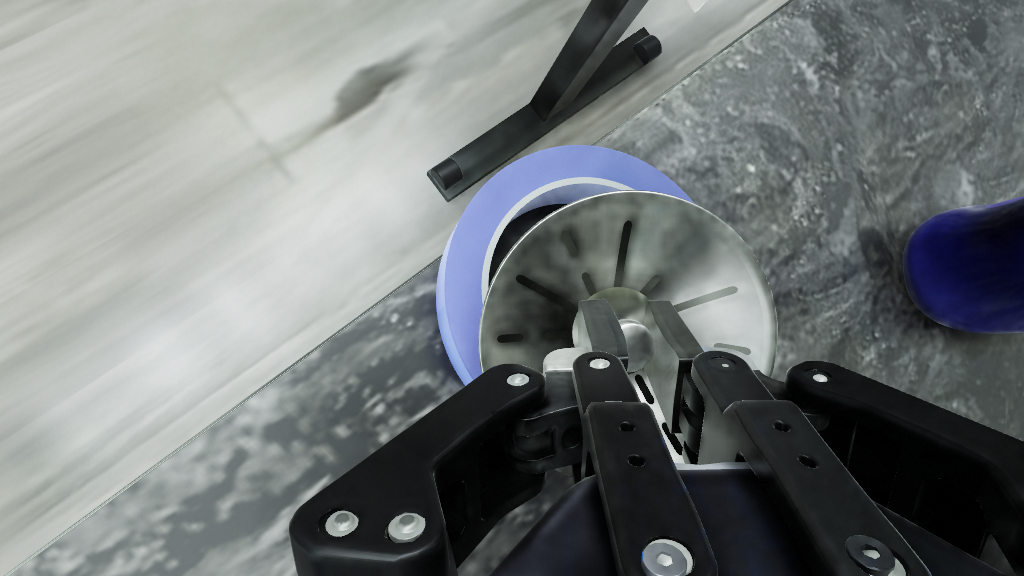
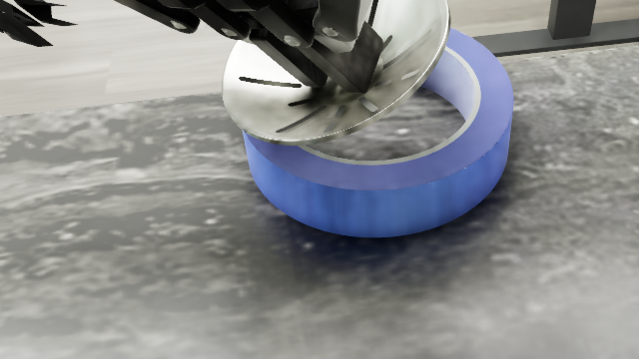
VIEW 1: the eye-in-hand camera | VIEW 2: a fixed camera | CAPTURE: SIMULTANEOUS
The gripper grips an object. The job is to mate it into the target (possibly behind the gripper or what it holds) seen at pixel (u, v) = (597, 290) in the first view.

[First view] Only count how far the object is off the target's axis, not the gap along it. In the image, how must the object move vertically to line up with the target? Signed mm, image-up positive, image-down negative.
+14.2 mm
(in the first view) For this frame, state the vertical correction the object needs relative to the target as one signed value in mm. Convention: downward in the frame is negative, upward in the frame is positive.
+14.2 mm
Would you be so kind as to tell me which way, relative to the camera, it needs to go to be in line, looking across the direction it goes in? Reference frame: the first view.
Away from the camera
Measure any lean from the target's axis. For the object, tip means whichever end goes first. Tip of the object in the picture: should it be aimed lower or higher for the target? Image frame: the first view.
lower
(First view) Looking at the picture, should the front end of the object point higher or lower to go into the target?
lower
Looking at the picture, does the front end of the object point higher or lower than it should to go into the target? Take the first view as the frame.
higher
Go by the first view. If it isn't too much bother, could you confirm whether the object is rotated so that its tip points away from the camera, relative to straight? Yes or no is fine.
Yes
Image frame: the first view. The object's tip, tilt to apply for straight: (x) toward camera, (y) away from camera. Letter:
x
